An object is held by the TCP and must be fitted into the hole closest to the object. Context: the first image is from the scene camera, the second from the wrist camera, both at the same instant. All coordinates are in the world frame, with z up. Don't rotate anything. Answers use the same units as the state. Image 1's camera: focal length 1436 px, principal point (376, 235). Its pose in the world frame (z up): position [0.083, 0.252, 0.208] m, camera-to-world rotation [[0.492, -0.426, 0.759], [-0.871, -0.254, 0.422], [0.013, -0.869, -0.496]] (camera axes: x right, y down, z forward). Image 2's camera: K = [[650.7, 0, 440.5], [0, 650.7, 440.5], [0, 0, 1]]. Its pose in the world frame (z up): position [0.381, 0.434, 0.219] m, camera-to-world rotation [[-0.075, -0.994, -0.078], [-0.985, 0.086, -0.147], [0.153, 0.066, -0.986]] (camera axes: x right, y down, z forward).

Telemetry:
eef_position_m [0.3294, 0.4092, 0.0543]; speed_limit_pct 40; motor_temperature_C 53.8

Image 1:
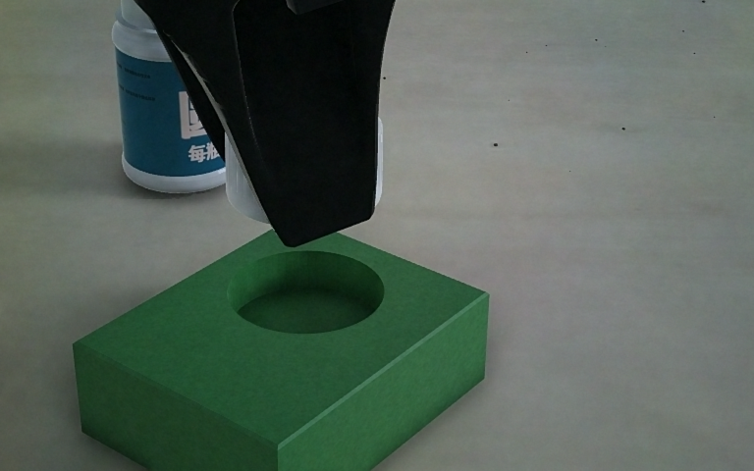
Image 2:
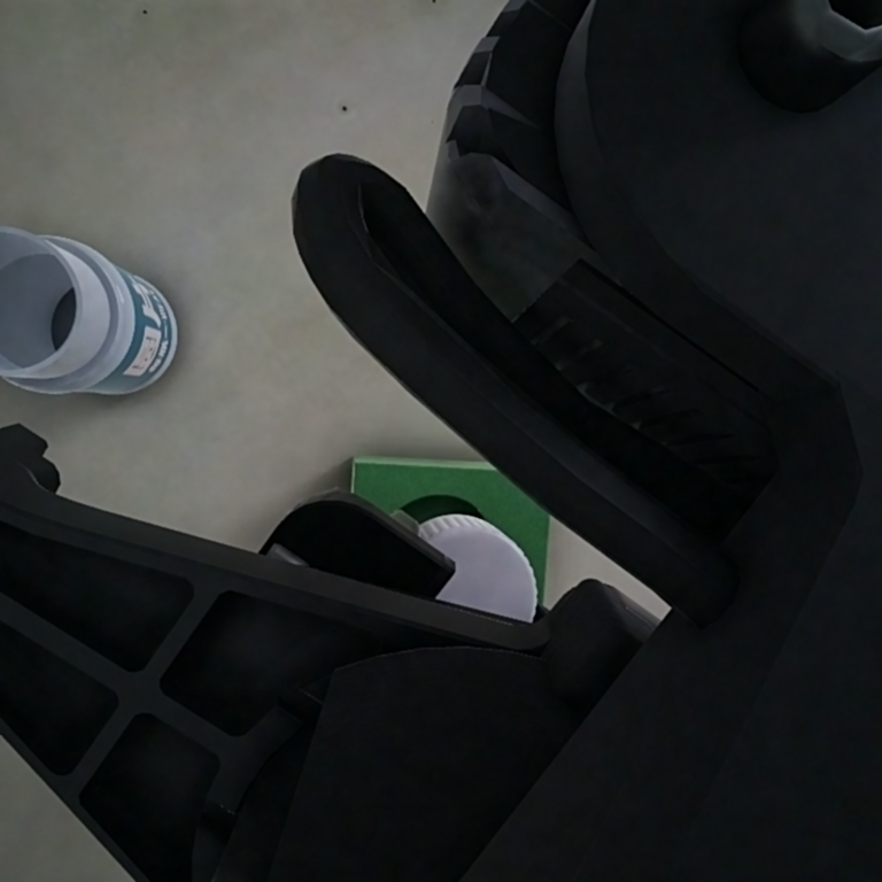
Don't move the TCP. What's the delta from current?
[0.0000, 0.0000, 0.0000]
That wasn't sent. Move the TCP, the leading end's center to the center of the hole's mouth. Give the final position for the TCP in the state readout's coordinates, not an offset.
[0.3298, 0.4093, 0.0276]
